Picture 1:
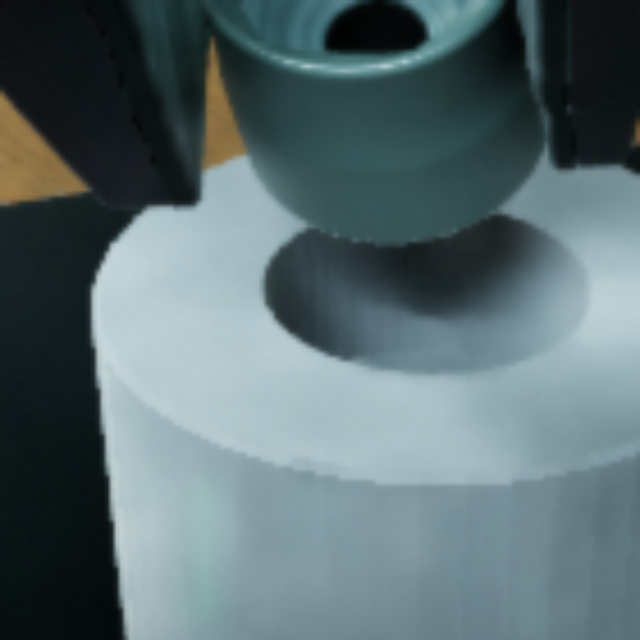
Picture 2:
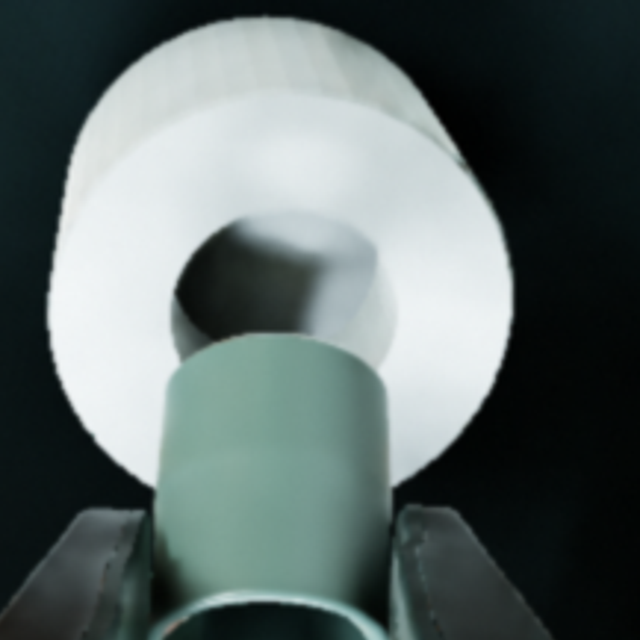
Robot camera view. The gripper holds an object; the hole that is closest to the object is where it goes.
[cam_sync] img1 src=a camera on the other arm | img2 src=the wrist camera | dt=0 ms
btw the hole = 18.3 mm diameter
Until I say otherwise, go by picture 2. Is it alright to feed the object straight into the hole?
No. Tilt the object's rear end 11° right and 29° closer to the camera, pivoting on its leading end. Move the object 1.8 mm right. Then push it straight in.
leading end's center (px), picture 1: x=396, y=125
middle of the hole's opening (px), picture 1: x=427, y=284
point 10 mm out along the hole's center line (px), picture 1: x=428, y=143
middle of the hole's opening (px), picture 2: x=285, y=315
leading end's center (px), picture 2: x=276, y=393
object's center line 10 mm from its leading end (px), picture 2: x=272, y=521
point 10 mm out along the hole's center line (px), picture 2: x=297, y=372
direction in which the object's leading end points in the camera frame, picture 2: [0.01, -0.71, 0.70]
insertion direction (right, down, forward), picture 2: [-0.10, -0.27, 0.96]
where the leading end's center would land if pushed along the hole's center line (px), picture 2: x=264, y=324
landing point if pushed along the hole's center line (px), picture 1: x=397, y=291
